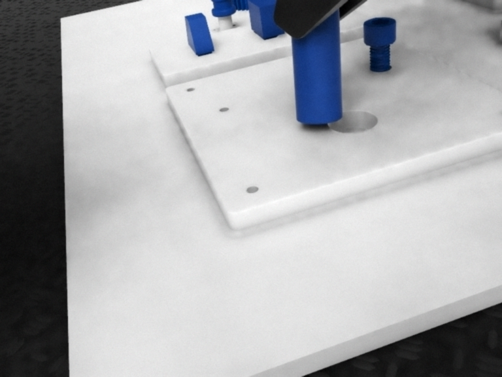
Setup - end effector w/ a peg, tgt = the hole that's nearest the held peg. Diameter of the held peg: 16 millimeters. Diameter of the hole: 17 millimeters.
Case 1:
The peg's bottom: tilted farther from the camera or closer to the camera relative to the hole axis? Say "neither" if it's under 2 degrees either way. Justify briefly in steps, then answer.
If it were straight, the peg would be seen about 64° from end-on
It's seen about 76° from end-on
Its tail end leans 76 - 64 = 12° farther from the camera, so its bottom points closer to the camera
Answer: Closer
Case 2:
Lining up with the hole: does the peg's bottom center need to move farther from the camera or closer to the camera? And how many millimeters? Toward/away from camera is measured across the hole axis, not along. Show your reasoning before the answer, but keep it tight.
Bottom at [319, 118], hole at [352, 121]
Gap along the axis ≈ 3.5 mm
Pushed straight in, it lands at [320, 127]
Its miss has a component of 4.2 px closer to the camera
Scale that way ≈ 1.3 px/mm
Offset = 4.2 / 1.3 = 3.2 mm
Answer: 3.2 mm farther
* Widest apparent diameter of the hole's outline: 50 px
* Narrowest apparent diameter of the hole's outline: 22 px
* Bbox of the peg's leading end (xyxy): [296, 113, 342, 124]
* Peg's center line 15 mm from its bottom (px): [317, 75]
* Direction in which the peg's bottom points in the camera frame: [0.09, 0.93, 0.35]
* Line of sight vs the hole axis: 63 degrees
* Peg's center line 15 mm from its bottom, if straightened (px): [316, 78]
